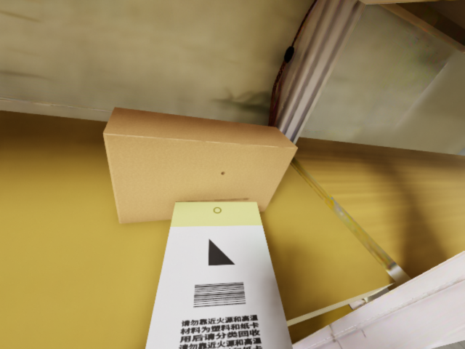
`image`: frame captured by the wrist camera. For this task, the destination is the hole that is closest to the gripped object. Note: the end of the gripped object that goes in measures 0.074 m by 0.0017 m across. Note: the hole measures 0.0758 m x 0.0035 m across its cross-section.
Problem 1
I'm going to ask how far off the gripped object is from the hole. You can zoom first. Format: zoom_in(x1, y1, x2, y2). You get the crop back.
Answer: zoom_in(120, 99, 370, 349)
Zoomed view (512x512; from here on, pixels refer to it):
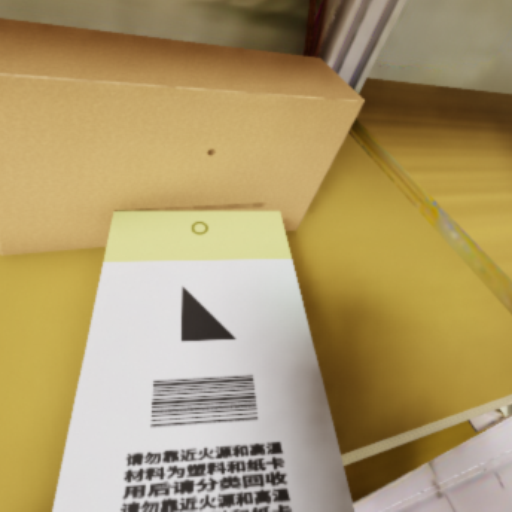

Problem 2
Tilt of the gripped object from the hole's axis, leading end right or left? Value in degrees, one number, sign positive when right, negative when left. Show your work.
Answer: Leading end at (199, 211)
50 mm back along its center line: (202, 321)
If it were straight, that would be at (232, 316)
The difference has a component of 30.9 px left
At about 2.91 px/mm, that's 30.9 / 2.91 = 10.6 mm
Its rear end leans asin(10.6 / 50) = 12° that way, so its leading end points right
=> 12

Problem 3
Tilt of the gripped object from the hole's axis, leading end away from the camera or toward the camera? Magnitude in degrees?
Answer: Away, 3 degrees

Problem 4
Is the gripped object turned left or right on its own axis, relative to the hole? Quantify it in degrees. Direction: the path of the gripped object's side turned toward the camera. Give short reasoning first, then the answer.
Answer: Across its leading end, its midline runs from (119, 211) to (274, 211)
Matched to the hole, that would run from (119, 202) to (271, 219)
So it's rolled about 9° left
=> Left, 9 degrees

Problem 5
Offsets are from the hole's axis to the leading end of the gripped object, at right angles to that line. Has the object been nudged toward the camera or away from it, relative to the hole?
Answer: Toward it

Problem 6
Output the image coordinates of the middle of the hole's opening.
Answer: (195, 208)

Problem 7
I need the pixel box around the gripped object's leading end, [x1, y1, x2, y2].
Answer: [119, 210, 274, 212]

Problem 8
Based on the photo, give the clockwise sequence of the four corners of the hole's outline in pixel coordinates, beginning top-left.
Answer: (114, 210), (266, 202), (264, 207), (113, 215)

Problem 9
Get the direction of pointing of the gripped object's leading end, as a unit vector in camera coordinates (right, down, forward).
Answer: [-0.08, -0.65, 0.76]

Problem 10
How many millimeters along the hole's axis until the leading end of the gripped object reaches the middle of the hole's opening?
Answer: 10.0 mm

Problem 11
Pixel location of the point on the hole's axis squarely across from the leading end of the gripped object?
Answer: (200, 224)

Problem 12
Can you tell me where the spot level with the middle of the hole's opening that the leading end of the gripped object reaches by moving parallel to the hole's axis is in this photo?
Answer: (194, 195)
